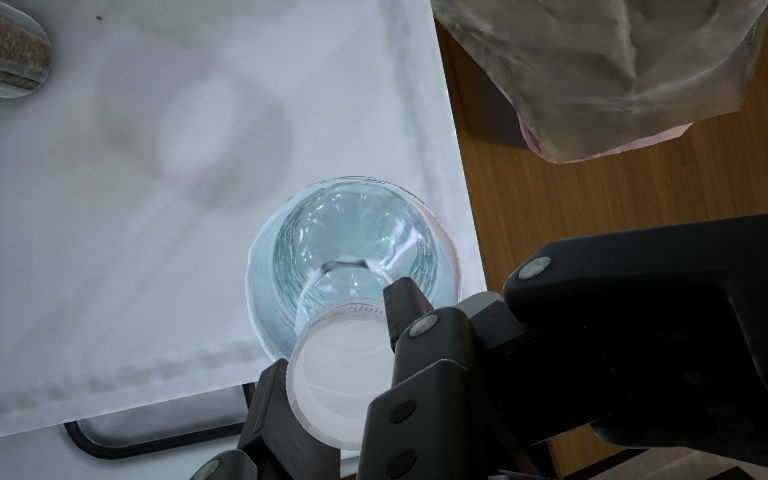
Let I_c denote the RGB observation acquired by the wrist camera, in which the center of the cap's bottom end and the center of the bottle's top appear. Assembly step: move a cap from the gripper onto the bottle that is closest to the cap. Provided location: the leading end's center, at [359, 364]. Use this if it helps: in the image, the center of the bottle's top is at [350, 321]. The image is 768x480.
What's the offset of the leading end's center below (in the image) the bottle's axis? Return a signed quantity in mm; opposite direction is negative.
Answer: 7.9
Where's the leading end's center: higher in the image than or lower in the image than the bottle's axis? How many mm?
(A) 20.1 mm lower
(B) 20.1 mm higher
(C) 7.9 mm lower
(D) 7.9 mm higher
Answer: C
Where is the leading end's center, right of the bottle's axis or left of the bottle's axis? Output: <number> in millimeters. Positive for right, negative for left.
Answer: 1.9
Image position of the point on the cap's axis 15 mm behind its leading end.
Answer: [354, 384]
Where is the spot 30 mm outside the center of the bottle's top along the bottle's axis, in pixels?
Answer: [348, 358]
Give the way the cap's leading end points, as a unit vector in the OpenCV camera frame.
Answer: [0.02, -0.08, 1.00]
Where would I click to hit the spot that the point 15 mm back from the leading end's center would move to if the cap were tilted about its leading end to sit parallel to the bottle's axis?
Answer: [359, 386]
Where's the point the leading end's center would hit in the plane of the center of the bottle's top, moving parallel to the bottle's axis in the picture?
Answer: [359, 356]
